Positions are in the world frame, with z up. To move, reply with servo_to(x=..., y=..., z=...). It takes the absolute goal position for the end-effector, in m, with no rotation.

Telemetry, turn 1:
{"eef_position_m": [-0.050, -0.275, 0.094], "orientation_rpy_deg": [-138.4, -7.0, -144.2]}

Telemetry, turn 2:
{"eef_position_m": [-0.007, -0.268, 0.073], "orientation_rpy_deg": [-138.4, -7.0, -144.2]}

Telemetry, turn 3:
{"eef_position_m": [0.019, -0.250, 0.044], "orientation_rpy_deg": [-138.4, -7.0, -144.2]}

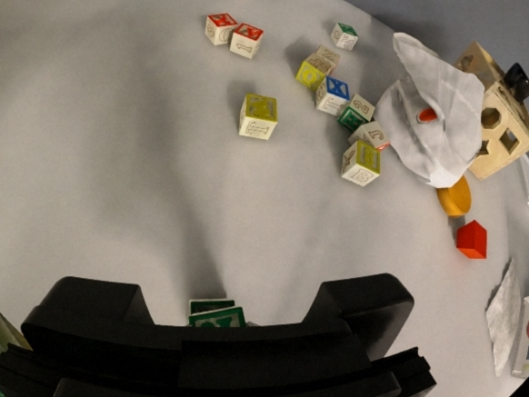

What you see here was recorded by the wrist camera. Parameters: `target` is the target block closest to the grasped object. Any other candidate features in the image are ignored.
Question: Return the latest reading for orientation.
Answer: [-138.4, -7.0, -144.2]
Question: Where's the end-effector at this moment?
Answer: [0.019, -0.250, 0.044]
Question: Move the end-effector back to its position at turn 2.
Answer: servo_to(x=-0.007, y=-0.268, z=0.073)
